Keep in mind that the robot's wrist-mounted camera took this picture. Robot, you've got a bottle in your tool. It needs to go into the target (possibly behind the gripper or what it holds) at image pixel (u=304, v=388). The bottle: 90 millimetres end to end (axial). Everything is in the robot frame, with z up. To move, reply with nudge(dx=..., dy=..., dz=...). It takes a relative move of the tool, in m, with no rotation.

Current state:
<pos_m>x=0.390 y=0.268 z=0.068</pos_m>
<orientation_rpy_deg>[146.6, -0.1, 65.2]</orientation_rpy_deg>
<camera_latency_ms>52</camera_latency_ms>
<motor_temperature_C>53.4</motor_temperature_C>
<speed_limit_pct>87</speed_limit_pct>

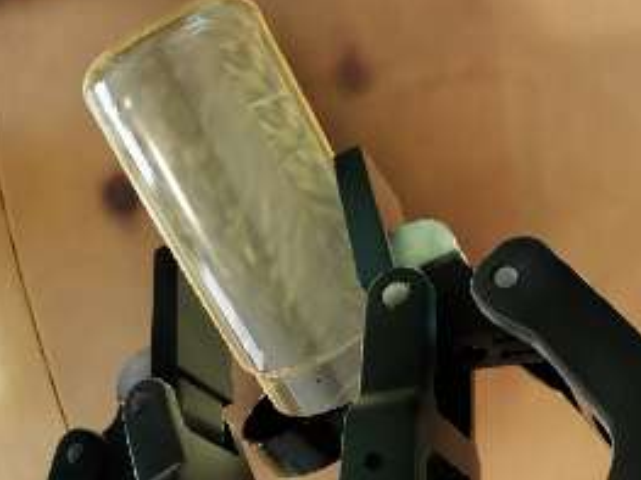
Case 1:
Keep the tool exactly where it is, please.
nudge(dx=0.000, dy=0.000, dz=0.000)
